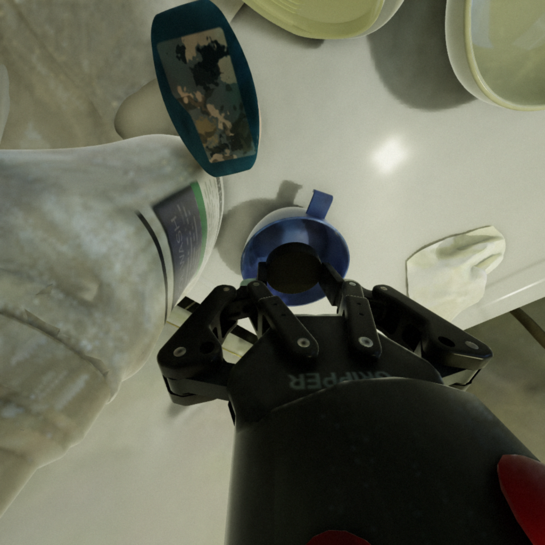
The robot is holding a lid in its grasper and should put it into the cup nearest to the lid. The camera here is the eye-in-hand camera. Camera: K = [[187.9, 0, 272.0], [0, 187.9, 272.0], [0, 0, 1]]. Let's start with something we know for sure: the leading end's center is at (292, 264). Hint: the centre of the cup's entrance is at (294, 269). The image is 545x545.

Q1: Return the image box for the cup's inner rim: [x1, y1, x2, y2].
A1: [242, 219, 347, 305]
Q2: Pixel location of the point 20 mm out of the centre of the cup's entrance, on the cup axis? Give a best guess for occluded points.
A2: (296, 282)
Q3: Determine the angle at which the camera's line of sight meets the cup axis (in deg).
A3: 36
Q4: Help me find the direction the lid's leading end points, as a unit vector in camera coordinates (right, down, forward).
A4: [-0.04, -0.67, 0.74]
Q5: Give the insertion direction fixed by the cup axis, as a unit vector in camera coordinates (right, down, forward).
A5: [-0.01, -0.59, 0.81]
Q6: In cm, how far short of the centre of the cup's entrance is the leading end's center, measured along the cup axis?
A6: 0.7 cm
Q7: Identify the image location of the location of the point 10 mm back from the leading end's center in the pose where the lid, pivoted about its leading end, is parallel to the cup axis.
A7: (293, 270)
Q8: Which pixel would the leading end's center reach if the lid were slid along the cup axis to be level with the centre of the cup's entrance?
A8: (291, 260)
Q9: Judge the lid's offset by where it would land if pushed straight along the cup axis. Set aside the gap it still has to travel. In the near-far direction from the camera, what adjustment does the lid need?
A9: Move it farther from the camera.
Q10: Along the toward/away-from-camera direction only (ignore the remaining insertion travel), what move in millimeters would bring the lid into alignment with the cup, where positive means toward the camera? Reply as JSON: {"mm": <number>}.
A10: {"mm": -11}
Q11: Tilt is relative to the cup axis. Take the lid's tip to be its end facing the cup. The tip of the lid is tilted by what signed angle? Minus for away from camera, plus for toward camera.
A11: +6°
